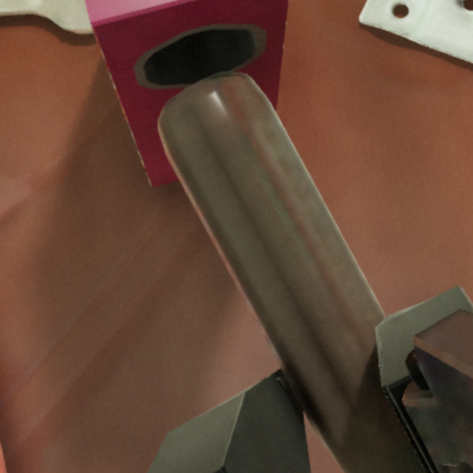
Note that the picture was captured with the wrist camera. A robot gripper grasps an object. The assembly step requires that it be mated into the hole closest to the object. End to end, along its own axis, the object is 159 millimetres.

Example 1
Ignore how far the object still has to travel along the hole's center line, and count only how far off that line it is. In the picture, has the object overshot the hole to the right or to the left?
It has overshot to the left.
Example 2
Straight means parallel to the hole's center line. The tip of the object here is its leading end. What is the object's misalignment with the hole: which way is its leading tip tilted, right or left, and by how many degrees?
Left, 12 degrees
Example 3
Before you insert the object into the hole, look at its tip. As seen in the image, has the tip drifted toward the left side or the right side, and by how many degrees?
The left side, 12 degrees
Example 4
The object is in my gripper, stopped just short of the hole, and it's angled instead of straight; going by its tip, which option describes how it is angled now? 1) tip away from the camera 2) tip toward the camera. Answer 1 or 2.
2
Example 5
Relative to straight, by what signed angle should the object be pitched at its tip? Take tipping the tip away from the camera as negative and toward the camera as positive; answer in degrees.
-15°
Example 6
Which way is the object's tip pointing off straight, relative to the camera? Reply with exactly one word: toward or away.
toward
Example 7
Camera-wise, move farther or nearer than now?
Farther
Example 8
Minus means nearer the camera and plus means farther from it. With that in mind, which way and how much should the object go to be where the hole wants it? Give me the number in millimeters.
+2.9 mm
